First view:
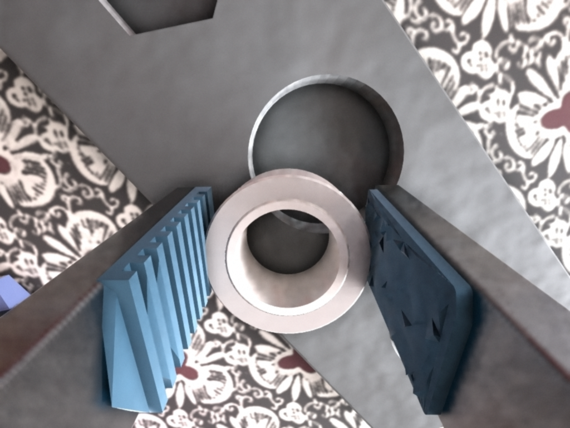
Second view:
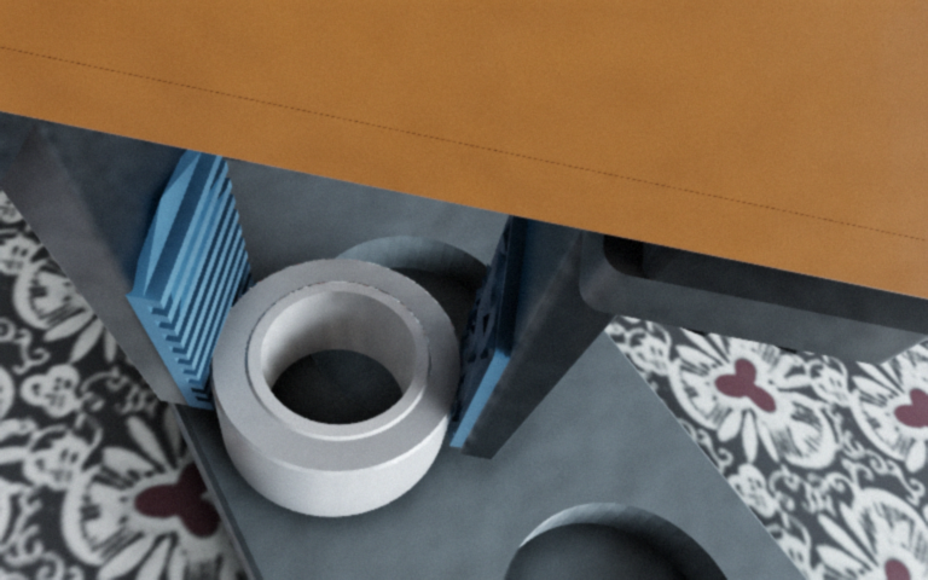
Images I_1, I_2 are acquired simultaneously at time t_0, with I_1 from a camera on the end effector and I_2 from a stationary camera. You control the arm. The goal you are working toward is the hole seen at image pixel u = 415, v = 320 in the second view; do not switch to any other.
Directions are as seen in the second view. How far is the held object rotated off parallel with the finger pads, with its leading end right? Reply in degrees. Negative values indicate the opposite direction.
0.0
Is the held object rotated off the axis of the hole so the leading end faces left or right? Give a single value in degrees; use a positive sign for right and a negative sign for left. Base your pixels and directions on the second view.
1.1
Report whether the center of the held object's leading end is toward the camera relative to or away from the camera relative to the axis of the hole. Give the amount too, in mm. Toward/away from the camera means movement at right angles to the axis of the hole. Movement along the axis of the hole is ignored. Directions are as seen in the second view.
Toward, 22.0 mm
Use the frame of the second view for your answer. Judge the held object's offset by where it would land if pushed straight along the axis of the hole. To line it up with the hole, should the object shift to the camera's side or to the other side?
the other side
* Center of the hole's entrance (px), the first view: (325, 158)
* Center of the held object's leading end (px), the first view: (287, 236)
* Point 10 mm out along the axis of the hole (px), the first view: (331, 160)
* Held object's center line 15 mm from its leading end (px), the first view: (287, 254)
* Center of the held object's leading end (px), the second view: (337, 407)
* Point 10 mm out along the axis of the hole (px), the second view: (422, 291)
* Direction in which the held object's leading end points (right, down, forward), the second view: [-0.17, 0.58, 0.79]
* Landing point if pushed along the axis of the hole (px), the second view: (336, 409)
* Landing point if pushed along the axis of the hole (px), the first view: (287, 235)
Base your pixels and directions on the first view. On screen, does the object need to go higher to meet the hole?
Yes
